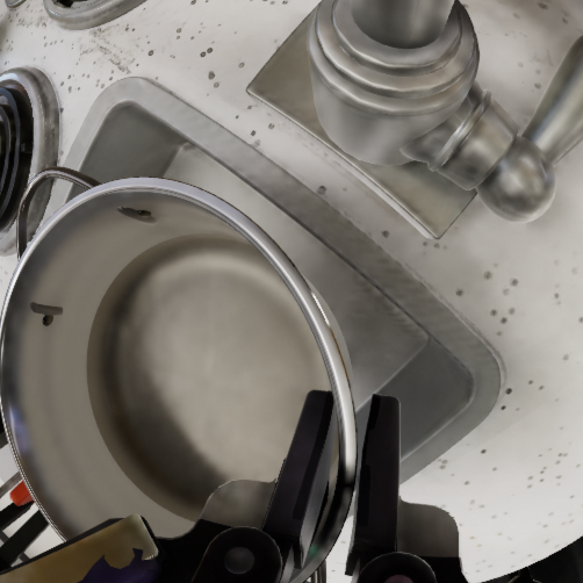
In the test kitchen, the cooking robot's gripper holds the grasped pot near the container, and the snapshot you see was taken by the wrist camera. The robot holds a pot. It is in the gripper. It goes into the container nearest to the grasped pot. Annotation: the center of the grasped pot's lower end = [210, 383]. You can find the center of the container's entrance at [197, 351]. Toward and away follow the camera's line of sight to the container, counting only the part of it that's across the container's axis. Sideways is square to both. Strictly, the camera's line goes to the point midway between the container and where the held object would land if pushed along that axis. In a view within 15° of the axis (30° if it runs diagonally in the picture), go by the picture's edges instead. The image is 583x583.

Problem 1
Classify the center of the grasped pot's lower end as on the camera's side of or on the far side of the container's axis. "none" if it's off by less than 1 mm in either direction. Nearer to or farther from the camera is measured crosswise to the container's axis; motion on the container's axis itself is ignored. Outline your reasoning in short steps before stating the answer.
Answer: Leading end at [210, 383], container at [197, 351]
Gap along the axis ≈ 24.0 mm
Pushed straight in, it lands at [231, 360]
Its miss has a component of 18.8 px towards the camera
Scale that way ≈ 1.7 px/mm
Offset = 18.8 / 1.7 = 11.1 mm
=> Camera's side

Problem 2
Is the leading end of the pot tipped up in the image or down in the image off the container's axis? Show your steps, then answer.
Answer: Leading end at [210, 383]
50 mm back along its center line: [129, 413]
If it were straight, that would be at [144, 457]
The difference has a component of 41.7 px up in the image
At about 3.39 px/mm, that's 41.7 / 3.39 = 12.3 mm
Its back end leans asin(12.3 / 50) = 14° that way, so its leading end points down in the image
=> Down

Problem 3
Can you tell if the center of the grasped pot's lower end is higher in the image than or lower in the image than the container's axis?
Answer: Lower
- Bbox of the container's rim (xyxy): [28, 93, 486, 537]
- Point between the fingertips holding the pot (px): [351, 422]
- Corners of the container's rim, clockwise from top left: [119, 93], [486, 388], [280, 537], [28, 319]
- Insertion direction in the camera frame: [0.23, -0.30, 0.93]
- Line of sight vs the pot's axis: 31°
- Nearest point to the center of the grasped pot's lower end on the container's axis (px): [172, 372]
